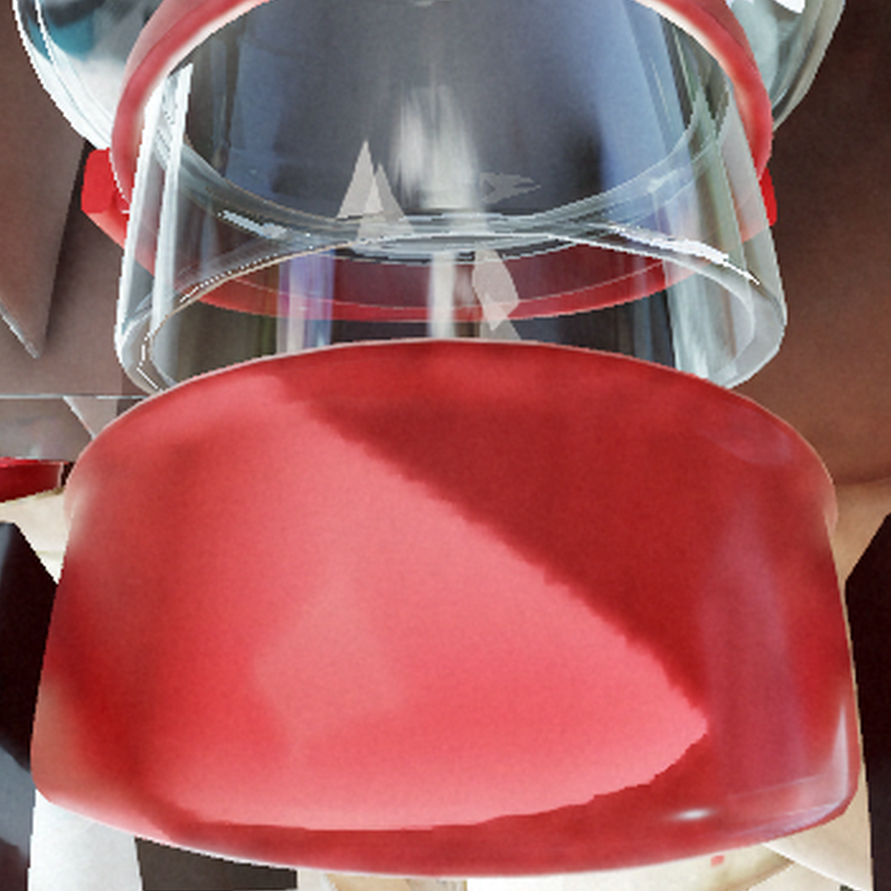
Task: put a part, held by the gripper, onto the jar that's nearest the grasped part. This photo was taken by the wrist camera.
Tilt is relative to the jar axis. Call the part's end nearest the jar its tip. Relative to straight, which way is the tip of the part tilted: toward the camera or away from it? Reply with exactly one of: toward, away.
away
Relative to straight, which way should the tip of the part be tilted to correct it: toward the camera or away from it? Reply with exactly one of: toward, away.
toward
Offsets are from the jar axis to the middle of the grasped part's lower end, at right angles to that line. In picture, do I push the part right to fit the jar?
Yes
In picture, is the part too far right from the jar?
No
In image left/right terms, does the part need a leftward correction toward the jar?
No
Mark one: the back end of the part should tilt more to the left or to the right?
right
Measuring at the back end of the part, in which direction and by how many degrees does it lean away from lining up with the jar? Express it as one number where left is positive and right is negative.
+2°
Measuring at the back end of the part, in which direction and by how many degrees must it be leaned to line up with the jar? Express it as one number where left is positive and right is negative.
-2°
